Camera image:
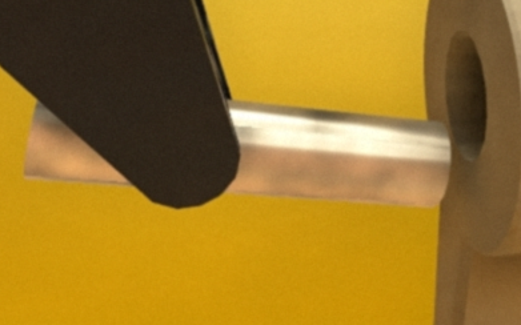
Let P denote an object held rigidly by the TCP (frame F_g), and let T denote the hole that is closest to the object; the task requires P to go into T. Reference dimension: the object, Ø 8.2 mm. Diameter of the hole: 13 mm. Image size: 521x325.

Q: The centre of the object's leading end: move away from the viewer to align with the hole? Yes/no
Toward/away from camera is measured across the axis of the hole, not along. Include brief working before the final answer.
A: Leading end at (435, 163), hole at (464, 94)
Gap along the axis ≈ 3.0 mm
Pushed straight in, it lands at (463, 161)
Its miss has a component of 7.4 px away from the viewer
Scale that way ≈ 3.02 px/mm
Offset = 7.4 / 3.02 = 2.5 mm
Answer: no
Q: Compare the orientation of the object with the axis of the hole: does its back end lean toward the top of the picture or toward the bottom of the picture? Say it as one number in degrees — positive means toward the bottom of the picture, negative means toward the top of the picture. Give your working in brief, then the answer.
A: Leading end at (435, 163)
30 mm back along its center line: (121, 136)
If it were straight, that would be at (117, 196)
The difference has a component of 60.5 px toward the top of the picture
At about 11.49 px/mm, that's 60.5 / 11.49 = 5.3 mm
Its back end leans asin(5.3 / 30) = 10° that way, so its leading end points toward the bottom of the picture
Answer: -10
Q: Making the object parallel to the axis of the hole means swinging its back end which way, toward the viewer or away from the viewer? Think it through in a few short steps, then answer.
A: If it were straight, the object would be seen about 74° from end-on
It's seen about 70° from end-on
Its back end leans 74 - 70 = 4° toward the viewer, so its leading end points away from the viewer
Answer: away
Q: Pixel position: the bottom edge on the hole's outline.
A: (470, 162)
